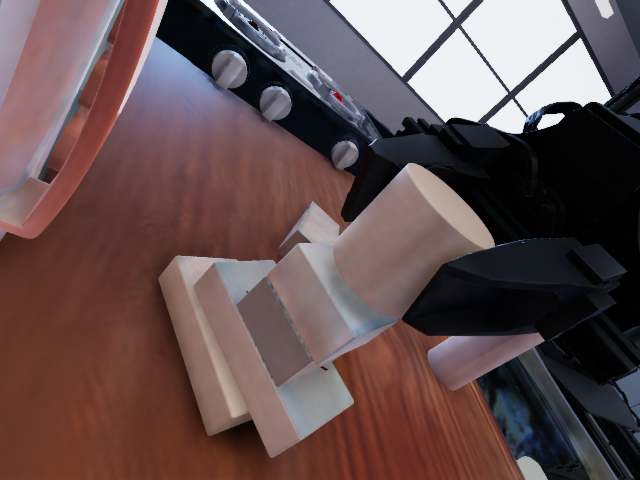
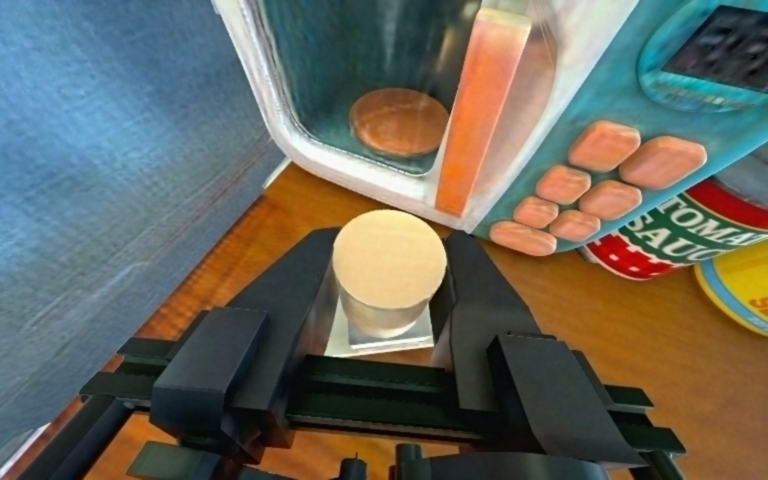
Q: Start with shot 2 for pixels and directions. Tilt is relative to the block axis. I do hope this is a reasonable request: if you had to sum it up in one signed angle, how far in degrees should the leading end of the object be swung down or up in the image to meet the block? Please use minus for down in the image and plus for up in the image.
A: +5°

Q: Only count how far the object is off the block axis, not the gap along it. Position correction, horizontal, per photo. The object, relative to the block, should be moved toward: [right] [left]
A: Right

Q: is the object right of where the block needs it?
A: no

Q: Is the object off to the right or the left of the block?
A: It's off to the left.
